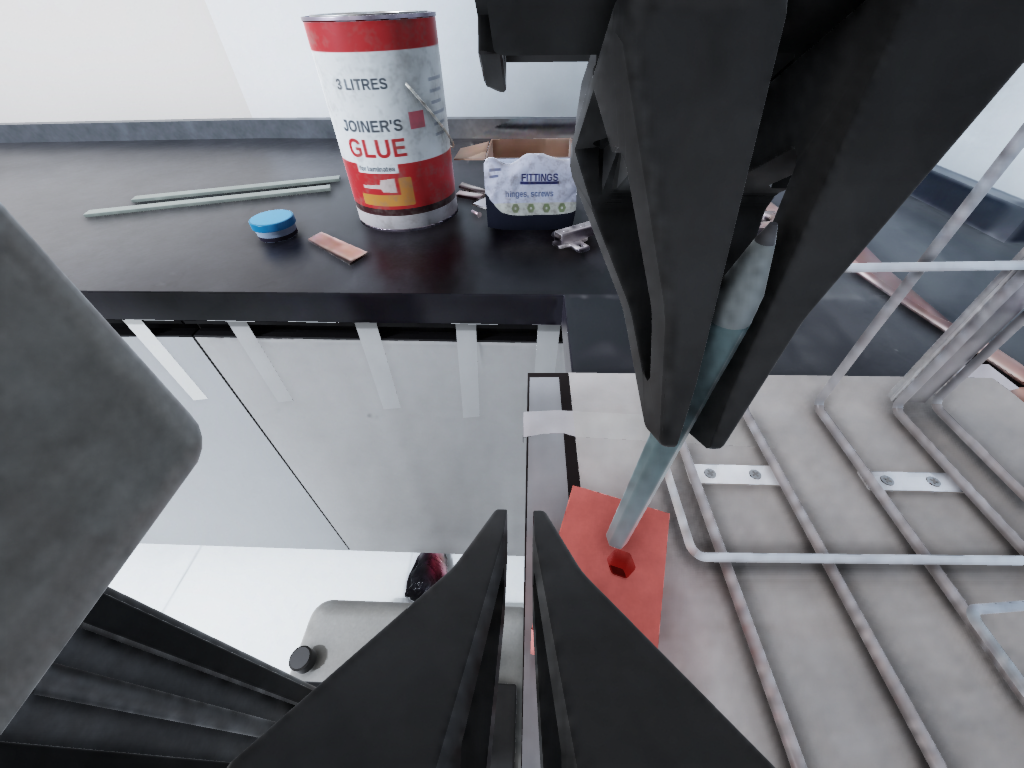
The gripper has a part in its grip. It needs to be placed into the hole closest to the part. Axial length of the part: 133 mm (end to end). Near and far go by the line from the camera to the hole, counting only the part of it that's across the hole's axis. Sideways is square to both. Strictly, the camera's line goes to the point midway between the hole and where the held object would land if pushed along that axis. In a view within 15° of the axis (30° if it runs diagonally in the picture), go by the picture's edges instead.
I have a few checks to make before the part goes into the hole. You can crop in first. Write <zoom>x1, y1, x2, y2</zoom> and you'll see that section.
<zoom>550, 480, 680, 610</zoom>
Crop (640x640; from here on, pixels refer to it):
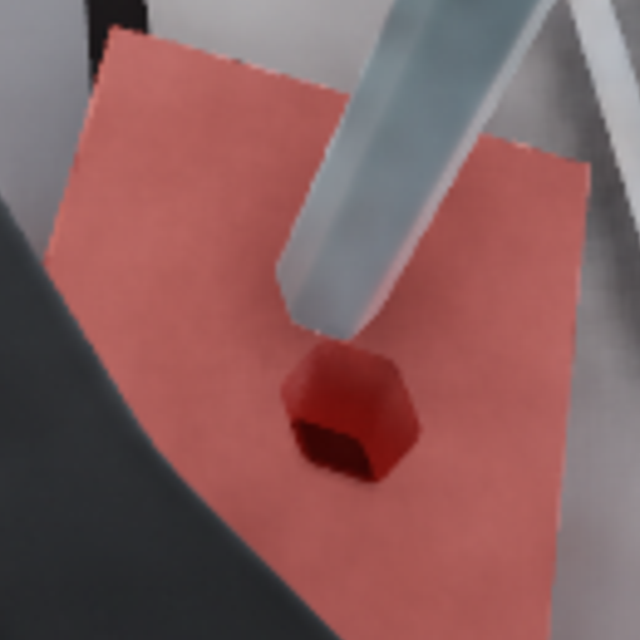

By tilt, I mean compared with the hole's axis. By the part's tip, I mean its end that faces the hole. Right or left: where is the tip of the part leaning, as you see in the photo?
left

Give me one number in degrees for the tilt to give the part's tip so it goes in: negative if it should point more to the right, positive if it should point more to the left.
-3°

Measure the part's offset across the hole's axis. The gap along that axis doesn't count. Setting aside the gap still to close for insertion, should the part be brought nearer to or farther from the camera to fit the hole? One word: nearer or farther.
nearer

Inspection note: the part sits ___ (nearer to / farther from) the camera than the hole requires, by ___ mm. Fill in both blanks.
Farther from, 4.2 mm

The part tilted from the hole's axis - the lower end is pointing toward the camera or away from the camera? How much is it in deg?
away, 3°

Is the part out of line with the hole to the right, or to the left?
left

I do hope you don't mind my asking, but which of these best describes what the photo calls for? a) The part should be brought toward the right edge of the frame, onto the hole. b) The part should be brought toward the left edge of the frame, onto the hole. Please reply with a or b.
a
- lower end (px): [327, 289]
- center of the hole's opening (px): [350, 409]
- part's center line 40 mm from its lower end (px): [437, 69]
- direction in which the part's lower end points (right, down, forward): [0.01, 0.66, 0.75]
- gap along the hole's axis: 9.3 mm
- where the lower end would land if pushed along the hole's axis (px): [310, 336]
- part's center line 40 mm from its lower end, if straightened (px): [420, 30]
